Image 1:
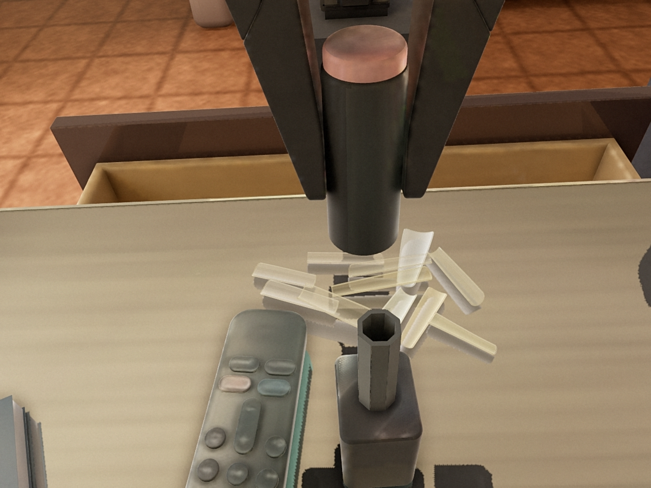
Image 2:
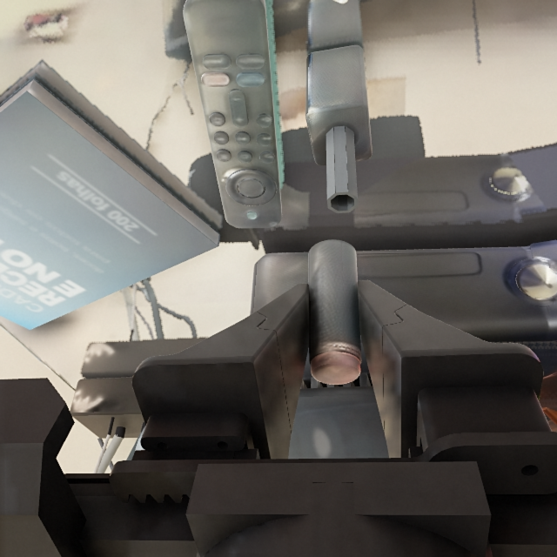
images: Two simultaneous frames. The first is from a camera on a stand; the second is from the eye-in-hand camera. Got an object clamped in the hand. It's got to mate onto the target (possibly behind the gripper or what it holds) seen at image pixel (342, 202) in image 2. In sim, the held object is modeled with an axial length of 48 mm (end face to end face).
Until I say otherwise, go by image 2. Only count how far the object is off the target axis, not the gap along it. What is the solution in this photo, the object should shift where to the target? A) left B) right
B
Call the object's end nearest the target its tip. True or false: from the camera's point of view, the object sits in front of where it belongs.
True
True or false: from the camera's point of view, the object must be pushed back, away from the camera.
True
